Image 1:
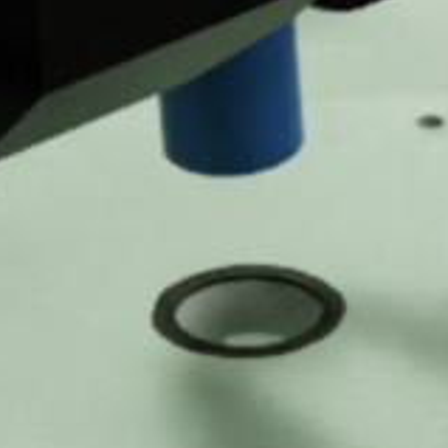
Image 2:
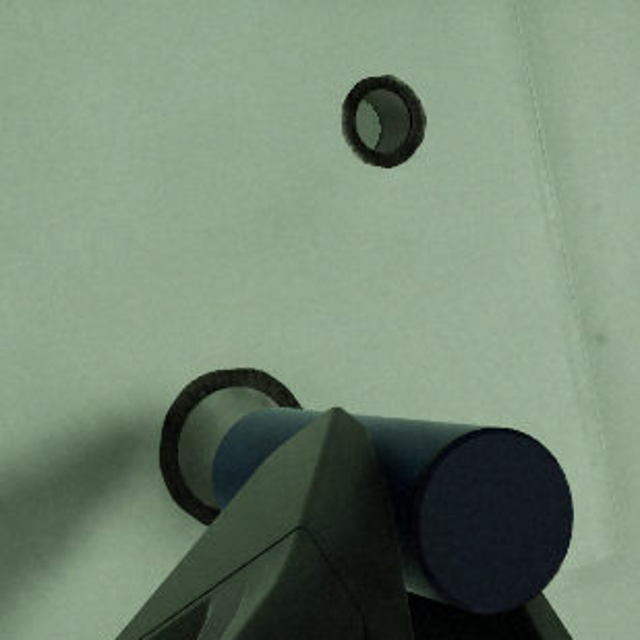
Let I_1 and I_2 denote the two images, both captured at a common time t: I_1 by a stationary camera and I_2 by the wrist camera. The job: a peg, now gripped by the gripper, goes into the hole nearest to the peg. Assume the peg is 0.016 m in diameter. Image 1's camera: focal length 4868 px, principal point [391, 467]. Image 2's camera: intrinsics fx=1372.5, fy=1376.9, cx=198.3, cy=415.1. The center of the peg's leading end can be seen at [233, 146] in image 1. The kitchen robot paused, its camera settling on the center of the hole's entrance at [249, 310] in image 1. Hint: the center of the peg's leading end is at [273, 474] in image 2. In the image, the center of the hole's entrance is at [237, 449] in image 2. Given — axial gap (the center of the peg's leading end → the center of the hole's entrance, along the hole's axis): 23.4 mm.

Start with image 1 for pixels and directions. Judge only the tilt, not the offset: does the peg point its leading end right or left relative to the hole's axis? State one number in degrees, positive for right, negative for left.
2.5

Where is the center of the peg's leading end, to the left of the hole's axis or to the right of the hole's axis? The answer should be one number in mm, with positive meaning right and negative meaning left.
-1.0

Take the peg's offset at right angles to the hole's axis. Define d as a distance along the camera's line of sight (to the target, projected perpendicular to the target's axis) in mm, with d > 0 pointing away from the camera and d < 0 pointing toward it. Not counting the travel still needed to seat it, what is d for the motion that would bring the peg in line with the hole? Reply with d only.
4.3

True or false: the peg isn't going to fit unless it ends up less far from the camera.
False

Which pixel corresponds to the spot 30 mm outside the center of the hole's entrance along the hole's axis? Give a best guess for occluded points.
[240, 77]

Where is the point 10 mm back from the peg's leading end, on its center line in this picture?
[226, 66]

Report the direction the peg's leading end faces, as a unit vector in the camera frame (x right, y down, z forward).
[0.06, 0.86, 0.50]

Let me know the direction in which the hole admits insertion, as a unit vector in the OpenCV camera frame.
[0.02, 0.86, 0.52]

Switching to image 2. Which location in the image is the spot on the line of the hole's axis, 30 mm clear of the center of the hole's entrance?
[330, 478]

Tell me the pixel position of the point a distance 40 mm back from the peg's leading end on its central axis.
[442, 509]

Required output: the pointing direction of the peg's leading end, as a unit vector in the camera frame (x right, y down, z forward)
[-0.33, -0.04, 0.94]

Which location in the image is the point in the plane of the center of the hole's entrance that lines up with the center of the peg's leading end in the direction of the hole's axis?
[207, 452]

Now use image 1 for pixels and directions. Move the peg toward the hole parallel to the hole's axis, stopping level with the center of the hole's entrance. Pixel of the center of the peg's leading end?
[240, 328]

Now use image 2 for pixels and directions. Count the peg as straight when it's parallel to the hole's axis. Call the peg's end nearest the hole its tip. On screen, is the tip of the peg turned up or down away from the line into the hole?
down

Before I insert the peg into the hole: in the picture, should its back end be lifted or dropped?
Dropped
